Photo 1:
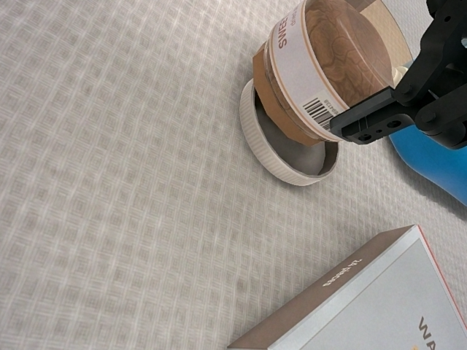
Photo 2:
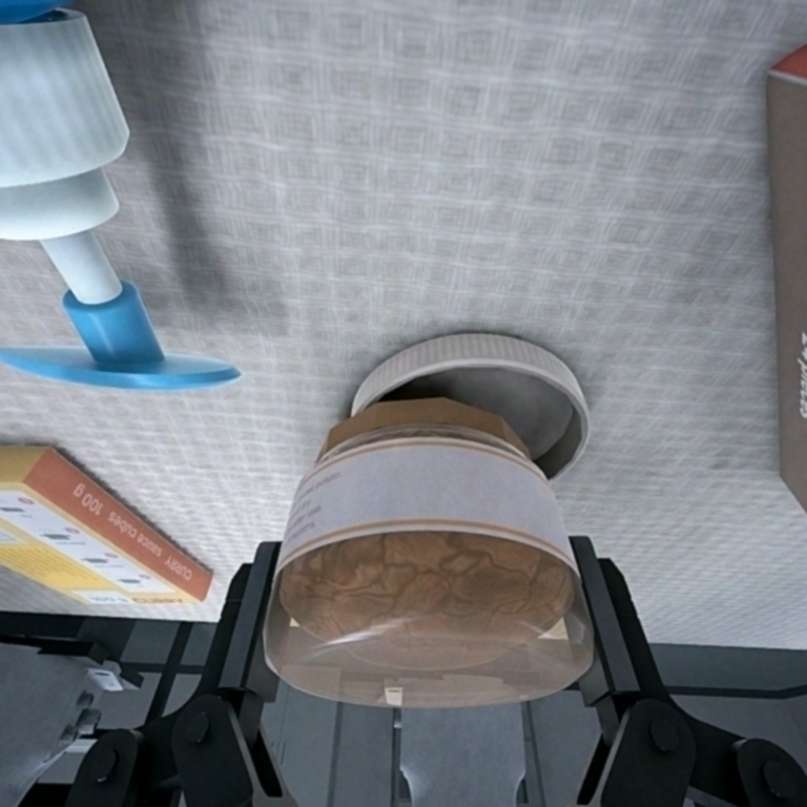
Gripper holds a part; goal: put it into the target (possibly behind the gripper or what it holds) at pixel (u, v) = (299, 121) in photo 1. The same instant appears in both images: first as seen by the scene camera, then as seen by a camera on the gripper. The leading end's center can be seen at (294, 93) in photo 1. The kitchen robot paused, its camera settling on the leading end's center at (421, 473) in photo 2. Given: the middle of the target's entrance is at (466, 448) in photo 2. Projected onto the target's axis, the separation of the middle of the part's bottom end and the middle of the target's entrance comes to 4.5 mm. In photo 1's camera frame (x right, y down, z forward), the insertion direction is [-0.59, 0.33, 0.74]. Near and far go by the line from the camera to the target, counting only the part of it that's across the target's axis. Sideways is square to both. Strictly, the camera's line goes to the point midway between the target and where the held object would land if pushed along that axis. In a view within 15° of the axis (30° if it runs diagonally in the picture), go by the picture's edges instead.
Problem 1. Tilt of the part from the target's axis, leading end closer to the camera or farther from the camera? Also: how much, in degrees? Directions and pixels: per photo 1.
Closer, 2 deg
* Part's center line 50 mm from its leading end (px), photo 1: (360, 51)
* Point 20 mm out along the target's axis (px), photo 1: (322, 106)
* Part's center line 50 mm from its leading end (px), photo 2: (424, 623)
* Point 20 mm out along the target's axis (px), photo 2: (471, 499)
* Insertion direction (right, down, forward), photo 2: [0.02, -0.73, 0.68]
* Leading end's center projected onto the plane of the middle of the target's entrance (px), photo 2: (421, 463)
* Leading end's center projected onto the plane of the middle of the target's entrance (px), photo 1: (289, 96)
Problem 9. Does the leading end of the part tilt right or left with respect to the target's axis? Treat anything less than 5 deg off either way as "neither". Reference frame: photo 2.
neither
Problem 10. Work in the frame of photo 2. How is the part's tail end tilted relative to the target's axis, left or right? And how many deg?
Right, 1 deg
